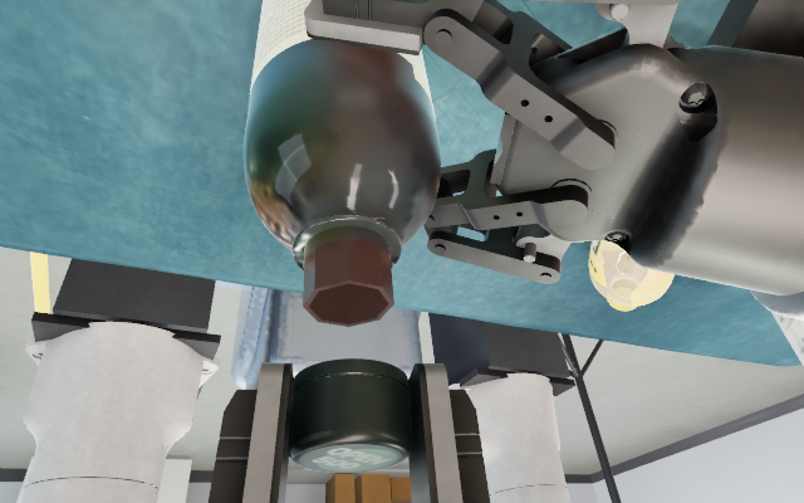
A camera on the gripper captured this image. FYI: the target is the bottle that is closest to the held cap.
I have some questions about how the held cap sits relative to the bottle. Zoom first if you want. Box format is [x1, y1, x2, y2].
[220, 243, 480, 503]
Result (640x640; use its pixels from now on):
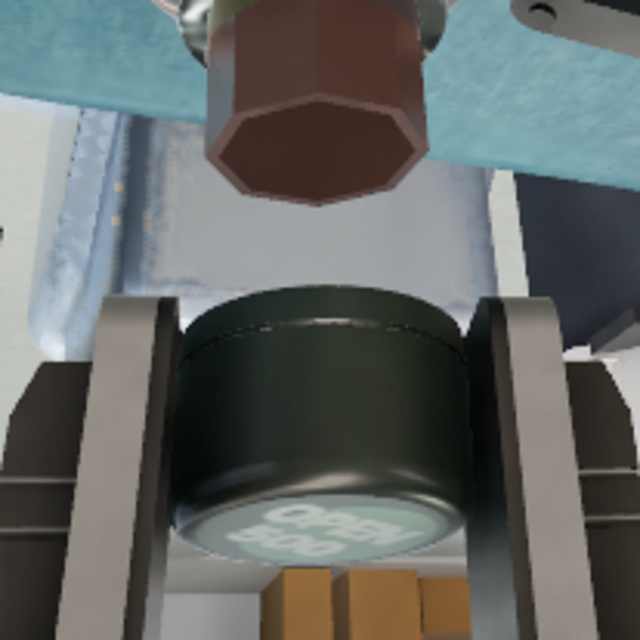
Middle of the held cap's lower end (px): [322, 343]
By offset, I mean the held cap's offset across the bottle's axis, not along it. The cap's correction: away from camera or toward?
Toward the camera.
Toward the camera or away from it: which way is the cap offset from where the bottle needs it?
Away
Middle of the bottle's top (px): [317, 154]
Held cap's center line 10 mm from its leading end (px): [322, 439]
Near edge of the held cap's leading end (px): [321, 282]
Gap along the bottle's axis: 19.8 mm
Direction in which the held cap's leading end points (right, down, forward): [-0.06, -0.80, 0.60]
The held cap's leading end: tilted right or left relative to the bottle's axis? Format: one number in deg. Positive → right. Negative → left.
+1.4
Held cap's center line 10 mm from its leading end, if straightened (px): [324, 439]
